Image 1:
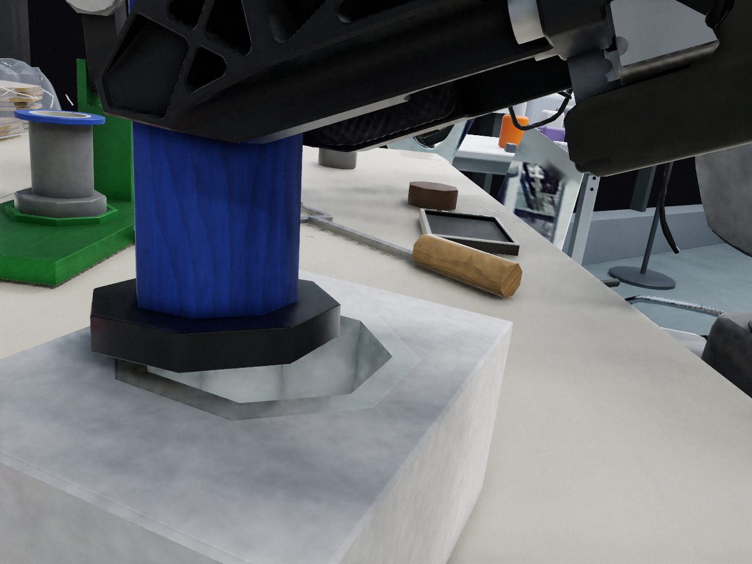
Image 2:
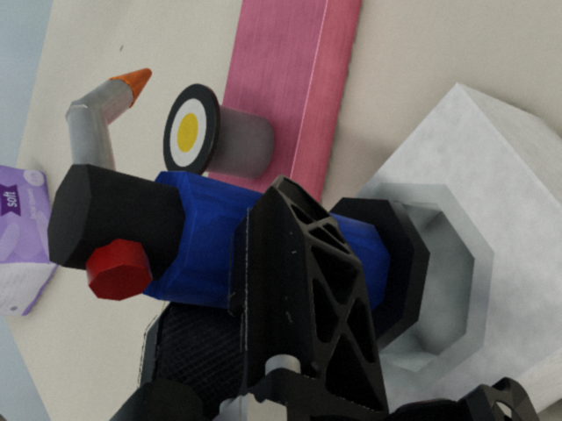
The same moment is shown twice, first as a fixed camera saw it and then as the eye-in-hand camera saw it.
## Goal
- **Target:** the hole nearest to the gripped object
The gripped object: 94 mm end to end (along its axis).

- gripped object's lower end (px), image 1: [216, 329]
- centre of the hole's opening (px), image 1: [268, 342]
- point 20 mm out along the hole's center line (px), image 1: [274, 251]
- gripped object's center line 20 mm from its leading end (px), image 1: [217, 231]
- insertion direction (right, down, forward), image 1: [-0.11, 0.95, 0.30]
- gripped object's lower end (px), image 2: [365, 275]
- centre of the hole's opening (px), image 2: [399, 282]
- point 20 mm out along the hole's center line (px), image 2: [353, 279]
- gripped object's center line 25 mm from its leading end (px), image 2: [305, 262]
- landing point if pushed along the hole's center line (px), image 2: [372, 275]
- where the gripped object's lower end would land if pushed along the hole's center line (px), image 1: [216, 344]
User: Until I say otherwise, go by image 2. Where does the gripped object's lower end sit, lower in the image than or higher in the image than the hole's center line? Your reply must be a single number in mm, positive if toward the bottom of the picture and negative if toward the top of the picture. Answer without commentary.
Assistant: -1.4
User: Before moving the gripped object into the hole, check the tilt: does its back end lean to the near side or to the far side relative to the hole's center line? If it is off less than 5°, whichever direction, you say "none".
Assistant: none
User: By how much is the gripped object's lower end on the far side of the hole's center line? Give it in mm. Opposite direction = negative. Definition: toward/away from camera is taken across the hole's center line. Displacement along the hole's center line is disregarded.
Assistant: 10.6
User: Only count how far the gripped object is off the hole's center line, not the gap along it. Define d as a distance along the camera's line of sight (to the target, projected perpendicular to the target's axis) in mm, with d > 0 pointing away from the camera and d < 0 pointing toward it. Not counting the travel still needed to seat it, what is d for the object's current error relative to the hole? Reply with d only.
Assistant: 10.6
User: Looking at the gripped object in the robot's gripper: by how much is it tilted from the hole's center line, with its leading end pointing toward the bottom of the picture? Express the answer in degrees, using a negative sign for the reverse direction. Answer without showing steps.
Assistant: 5
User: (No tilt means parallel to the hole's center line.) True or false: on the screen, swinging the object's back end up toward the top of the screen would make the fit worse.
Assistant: True
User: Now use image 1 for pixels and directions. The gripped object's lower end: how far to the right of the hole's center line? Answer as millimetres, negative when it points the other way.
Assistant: -10.5
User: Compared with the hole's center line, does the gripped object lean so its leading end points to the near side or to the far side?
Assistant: near side
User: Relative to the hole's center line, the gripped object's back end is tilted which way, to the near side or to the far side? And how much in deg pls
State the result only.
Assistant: far side, 5°
